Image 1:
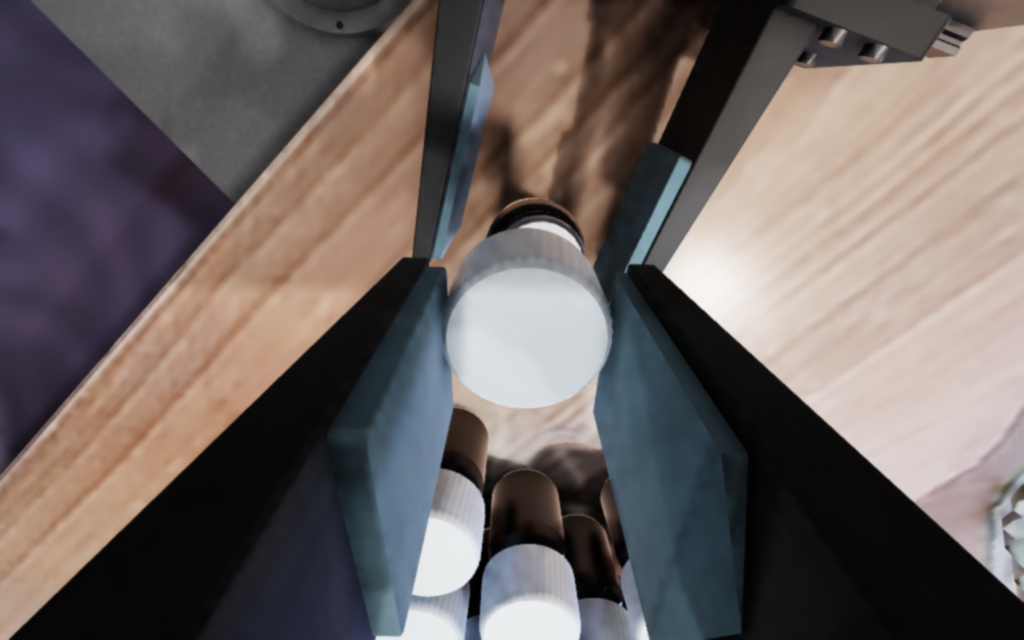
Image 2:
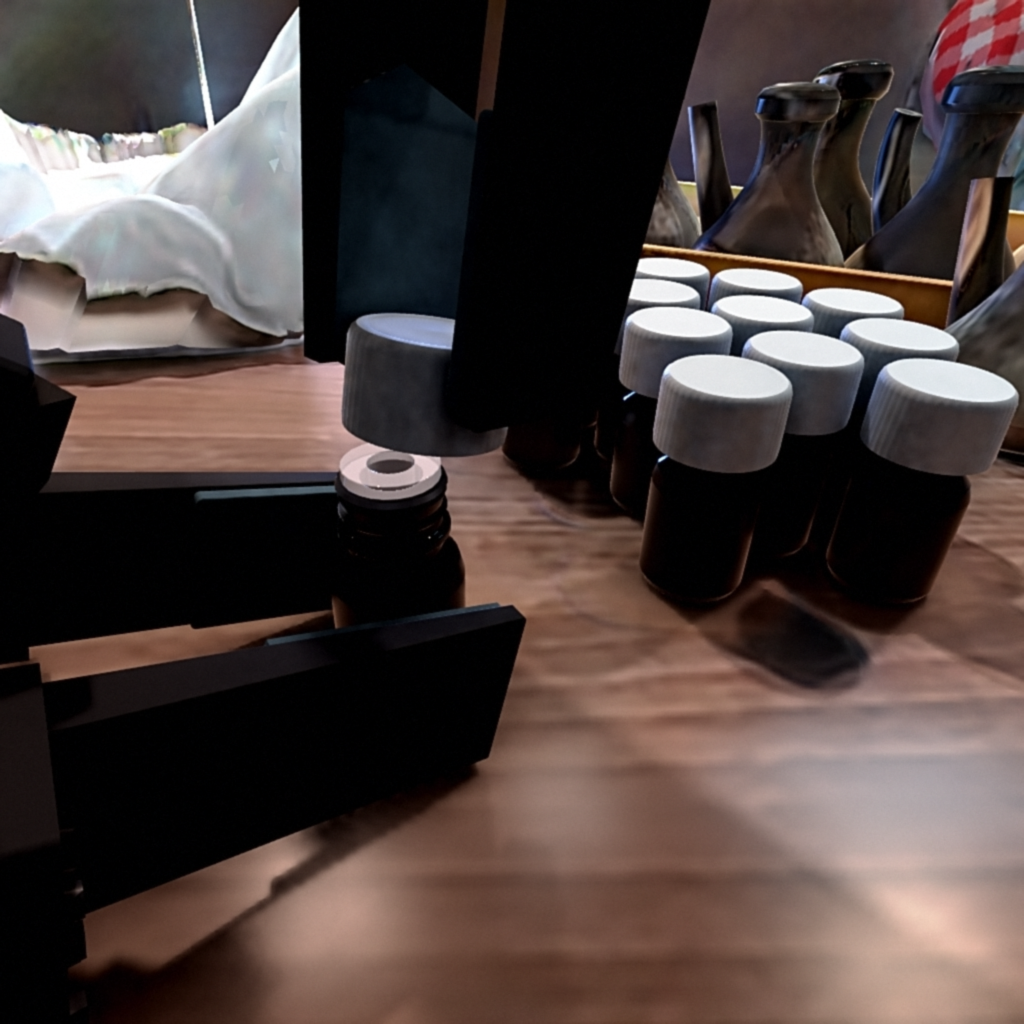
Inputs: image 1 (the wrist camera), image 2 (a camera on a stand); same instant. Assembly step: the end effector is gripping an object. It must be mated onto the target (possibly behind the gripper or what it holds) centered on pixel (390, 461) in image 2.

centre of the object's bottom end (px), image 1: [524, 299]

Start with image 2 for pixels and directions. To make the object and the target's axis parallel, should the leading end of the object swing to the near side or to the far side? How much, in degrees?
7° to the far side

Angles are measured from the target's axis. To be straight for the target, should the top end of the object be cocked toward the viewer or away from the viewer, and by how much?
Toward the viewer, 7°
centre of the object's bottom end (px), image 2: [425, 427]
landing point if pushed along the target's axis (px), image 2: [426, 457]

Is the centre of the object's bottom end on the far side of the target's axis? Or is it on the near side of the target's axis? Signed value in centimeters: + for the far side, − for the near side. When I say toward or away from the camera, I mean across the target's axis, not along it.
0.11
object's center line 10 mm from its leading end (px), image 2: [431, 368]
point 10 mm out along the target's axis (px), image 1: [544, 276]
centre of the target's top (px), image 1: [540, 266]
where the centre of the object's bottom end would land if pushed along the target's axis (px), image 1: [524, 292]
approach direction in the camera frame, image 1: [0.00, -0.30, 0.95]

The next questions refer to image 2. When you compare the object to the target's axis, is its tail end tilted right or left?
right
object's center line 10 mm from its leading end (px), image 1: [525, 325]
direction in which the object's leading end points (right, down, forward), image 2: [-0.15, 0.90, 0.41]
